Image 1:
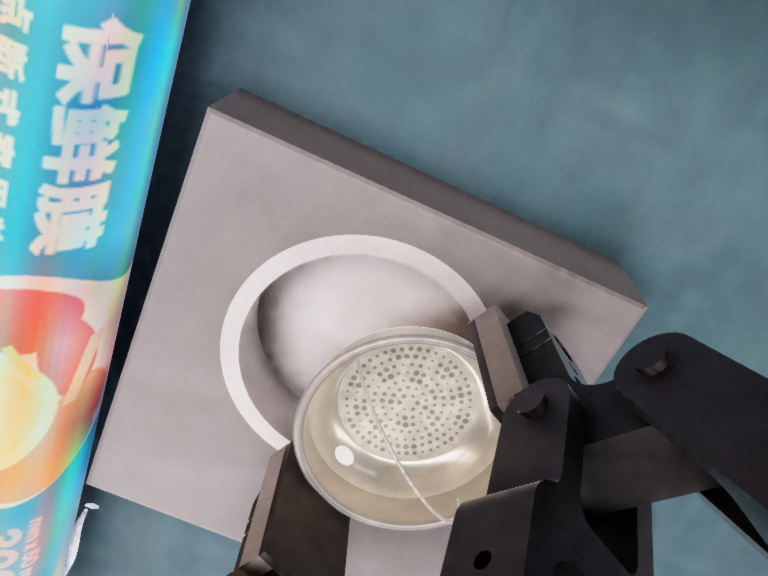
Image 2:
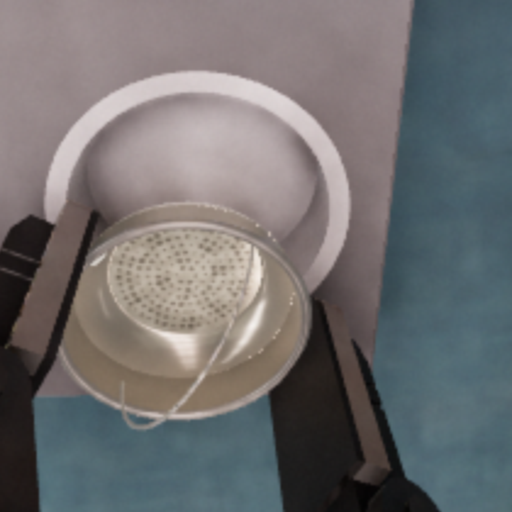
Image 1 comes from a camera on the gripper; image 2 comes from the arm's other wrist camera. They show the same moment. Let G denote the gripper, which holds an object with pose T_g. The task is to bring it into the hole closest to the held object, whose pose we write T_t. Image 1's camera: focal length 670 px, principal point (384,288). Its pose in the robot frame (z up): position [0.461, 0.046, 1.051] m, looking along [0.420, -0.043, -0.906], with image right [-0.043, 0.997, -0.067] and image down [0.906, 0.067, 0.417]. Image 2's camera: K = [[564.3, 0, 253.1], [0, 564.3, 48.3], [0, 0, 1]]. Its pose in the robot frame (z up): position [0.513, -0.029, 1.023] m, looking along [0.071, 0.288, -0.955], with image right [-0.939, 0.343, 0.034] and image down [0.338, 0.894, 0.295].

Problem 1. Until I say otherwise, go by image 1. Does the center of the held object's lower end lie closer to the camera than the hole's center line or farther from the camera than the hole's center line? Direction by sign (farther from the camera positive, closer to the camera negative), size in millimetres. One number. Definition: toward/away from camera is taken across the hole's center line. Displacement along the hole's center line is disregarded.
+7.2
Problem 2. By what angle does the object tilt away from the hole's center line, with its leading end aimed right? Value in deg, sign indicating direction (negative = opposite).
-4
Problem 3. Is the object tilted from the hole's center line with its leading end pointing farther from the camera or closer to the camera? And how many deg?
farther, 2°
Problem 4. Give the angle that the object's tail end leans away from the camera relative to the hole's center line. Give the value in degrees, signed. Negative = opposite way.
-2
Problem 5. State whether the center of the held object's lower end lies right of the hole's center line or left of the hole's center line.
right
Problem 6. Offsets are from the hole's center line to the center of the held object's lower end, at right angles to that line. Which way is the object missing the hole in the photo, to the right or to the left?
It's missing it to the right.
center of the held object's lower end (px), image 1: (408,402)
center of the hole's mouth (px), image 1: (358,366)
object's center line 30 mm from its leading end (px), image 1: (414,486)
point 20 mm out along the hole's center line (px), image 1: (348,416)
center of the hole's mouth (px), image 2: (199,214)
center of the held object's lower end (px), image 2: (186,274)
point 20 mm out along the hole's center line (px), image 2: (192,276)
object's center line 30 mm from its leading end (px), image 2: (181,398)
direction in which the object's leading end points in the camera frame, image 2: [-0.08, -0.35, 0.93]
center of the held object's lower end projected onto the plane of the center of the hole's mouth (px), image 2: (186,270)
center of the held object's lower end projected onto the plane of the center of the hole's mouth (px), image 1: (409,398)
